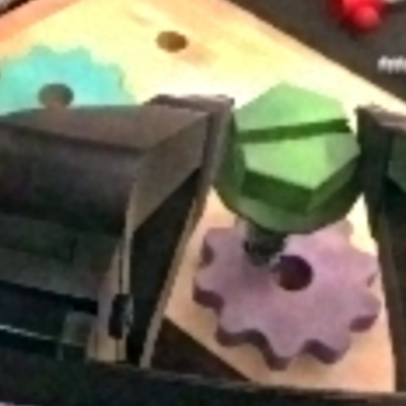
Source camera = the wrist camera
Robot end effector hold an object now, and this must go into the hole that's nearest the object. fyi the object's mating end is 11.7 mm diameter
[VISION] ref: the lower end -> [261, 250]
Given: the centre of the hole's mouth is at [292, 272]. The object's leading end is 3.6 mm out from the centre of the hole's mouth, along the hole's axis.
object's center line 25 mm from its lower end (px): [273, 207]
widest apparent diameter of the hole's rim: 44 px
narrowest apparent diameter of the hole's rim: 35 px
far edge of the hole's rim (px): [297, 255]
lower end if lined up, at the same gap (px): [294, 265]
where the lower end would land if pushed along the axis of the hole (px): [258, 257]
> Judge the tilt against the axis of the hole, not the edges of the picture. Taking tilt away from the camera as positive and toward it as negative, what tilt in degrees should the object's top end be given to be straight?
+10°
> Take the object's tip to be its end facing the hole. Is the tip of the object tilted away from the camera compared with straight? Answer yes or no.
yes
